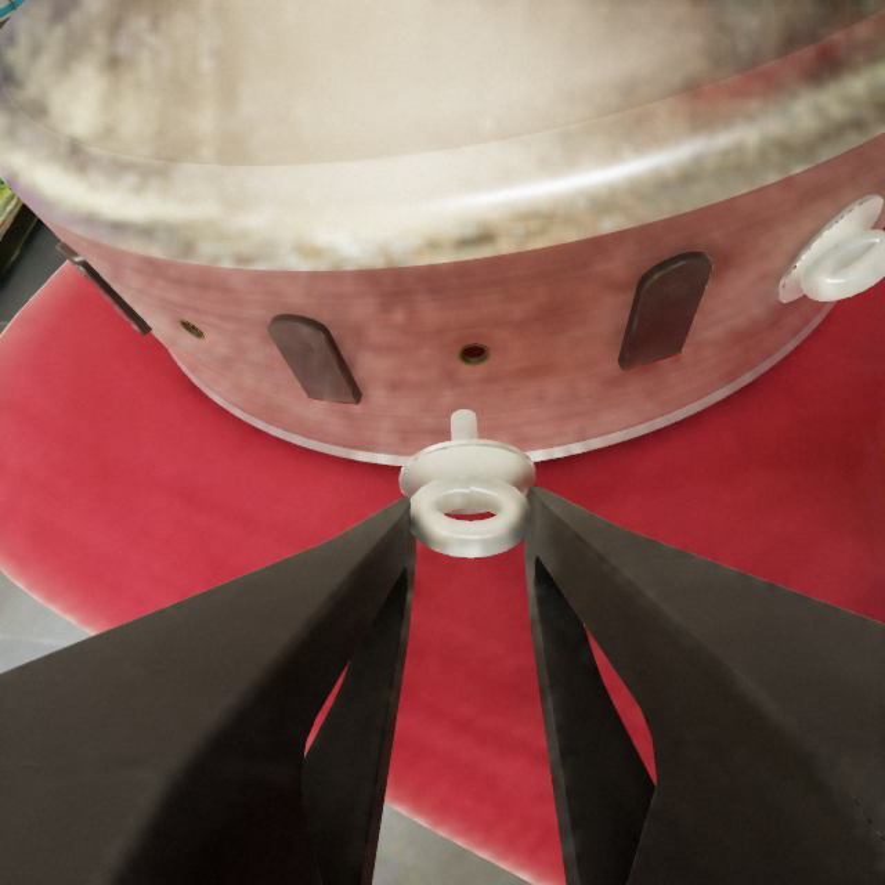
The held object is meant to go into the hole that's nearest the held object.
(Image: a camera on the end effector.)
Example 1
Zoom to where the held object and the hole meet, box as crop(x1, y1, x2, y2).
crop(300, 300, 640, 640)
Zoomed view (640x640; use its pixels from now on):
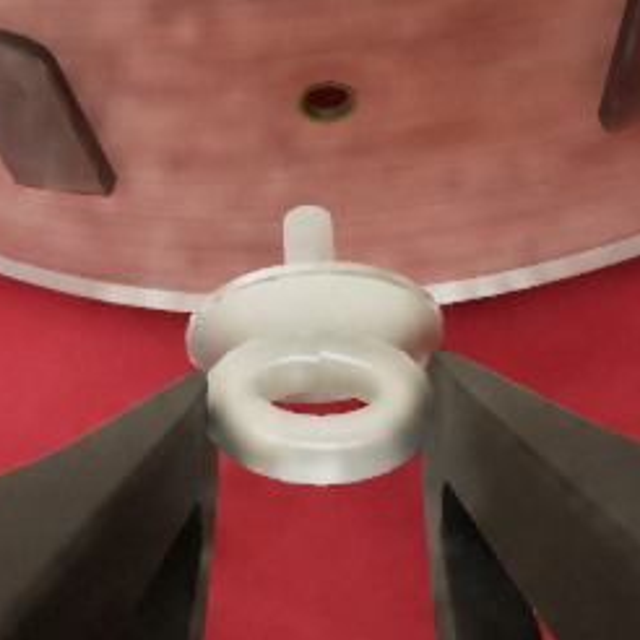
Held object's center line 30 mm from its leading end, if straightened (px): x=315, y=475
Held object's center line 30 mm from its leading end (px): x=322, y=465
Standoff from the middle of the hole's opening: 19.1 mm

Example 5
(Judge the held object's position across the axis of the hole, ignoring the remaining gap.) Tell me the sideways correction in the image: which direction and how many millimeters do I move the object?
Right, 3.0 mm
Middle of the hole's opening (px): x=327, y=104

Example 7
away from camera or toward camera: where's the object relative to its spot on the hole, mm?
toward camera, 2.6 mm

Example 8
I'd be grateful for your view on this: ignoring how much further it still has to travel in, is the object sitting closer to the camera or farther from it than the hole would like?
closer
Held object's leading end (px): x=307, y=220
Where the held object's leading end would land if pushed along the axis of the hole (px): x=303, y=92

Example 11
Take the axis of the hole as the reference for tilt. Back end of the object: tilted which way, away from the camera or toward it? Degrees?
Toward the camera, 5°

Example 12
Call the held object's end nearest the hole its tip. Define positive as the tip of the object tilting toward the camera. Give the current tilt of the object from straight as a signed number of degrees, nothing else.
-5
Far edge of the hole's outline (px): x=327, y=120
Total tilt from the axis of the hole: 5 degrees
